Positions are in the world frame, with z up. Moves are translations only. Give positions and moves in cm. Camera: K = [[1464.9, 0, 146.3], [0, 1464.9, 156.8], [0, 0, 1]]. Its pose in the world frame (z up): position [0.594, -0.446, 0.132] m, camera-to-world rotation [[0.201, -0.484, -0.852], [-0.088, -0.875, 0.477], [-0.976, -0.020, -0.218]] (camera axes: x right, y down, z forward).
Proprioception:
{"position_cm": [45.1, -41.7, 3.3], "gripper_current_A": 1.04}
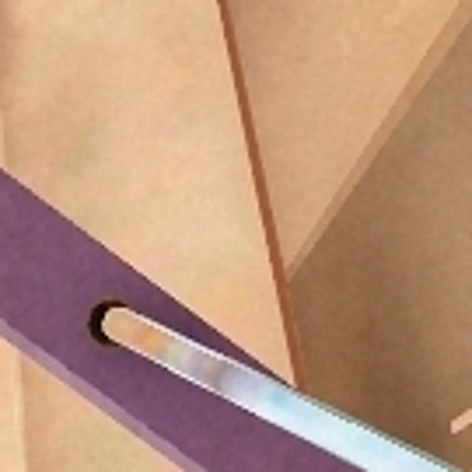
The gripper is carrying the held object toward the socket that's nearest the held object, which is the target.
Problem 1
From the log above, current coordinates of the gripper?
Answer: [45.1, -41.7, 3.3]
